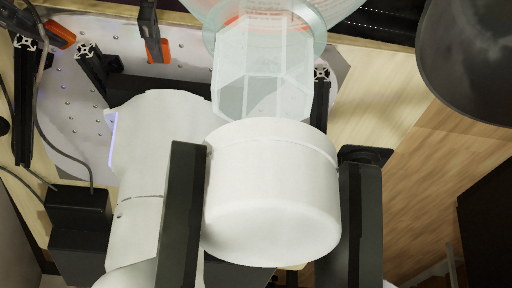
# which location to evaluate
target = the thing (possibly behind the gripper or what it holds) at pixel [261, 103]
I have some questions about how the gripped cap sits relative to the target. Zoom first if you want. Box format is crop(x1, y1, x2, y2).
crop(150, 0, 430, 280)
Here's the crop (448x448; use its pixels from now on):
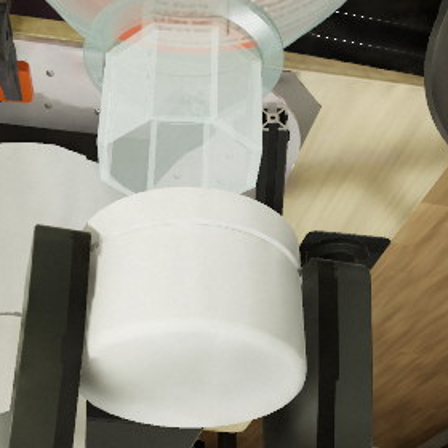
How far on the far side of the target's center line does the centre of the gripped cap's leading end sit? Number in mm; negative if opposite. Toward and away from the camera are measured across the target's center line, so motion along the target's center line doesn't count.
0.1
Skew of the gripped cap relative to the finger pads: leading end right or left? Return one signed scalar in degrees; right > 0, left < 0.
1
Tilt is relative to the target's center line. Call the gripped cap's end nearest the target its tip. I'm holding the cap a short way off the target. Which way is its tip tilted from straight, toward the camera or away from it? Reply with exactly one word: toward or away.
away
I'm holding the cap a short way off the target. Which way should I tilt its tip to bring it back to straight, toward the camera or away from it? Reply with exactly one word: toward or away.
toward
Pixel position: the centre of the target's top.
(179, 165)
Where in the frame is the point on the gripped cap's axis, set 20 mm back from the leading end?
(185, 382)
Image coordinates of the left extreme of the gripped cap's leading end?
(78, 249)
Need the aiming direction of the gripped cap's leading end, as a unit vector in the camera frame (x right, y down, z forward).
[0.03, -0.81, 0.58]
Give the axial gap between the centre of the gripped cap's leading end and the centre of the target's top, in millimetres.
14.9 mm
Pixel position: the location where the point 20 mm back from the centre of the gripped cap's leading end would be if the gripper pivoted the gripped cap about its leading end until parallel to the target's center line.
(183, 388)
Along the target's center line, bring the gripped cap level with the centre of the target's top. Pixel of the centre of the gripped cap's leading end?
(190, 166)
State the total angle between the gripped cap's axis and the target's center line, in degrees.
5 deg
